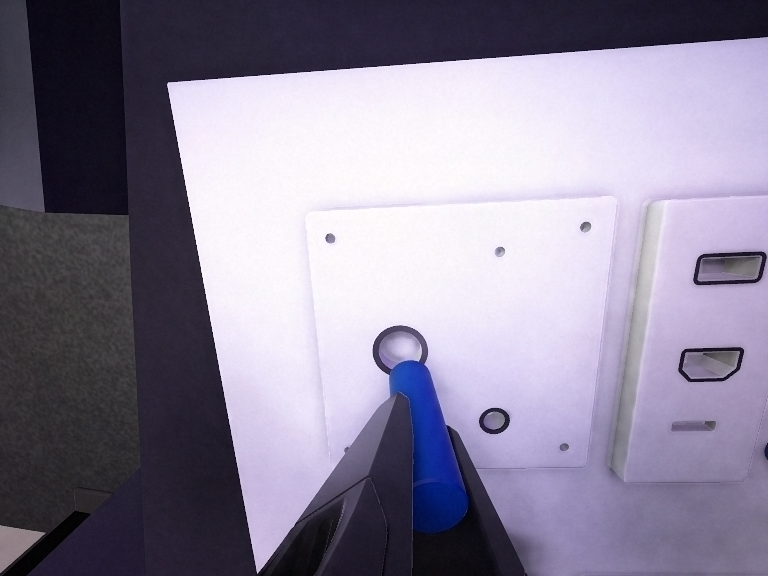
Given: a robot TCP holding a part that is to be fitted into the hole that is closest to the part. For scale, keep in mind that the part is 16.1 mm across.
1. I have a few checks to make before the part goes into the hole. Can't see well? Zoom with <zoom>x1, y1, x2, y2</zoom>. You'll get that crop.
<zoom>290, 300, 530, 540</zoom>
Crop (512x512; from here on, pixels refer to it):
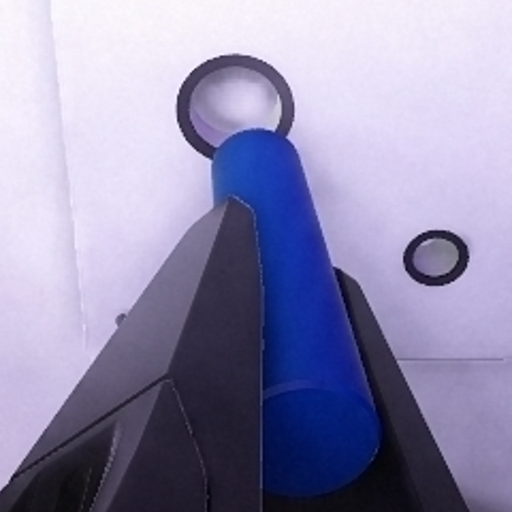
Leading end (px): (255, 166)
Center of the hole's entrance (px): (235, 110)
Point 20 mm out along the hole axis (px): (236, 166)
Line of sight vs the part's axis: 34.4 degrees
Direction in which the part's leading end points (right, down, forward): [-0.02, -0.29, 0.96]
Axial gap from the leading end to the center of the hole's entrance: 5 mm
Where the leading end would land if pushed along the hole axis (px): (254, 152)
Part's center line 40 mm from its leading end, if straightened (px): (272, 344)
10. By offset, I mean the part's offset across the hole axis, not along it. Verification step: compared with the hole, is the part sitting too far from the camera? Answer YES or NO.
YES
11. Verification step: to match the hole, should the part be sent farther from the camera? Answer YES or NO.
NO
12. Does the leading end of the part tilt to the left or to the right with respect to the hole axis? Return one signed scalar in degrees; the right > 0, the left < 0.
-2.9
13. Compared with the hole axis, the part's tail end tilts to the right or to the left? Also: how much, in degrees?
Right, 2.9 degrees
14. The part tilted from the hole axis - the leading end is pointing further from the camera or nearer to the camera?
Nearer
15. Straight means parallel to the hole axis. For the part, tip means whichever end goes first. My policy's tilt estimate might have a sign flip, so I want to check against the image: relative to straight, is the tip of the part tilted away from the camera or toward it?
The tip is tilted toward the camera.
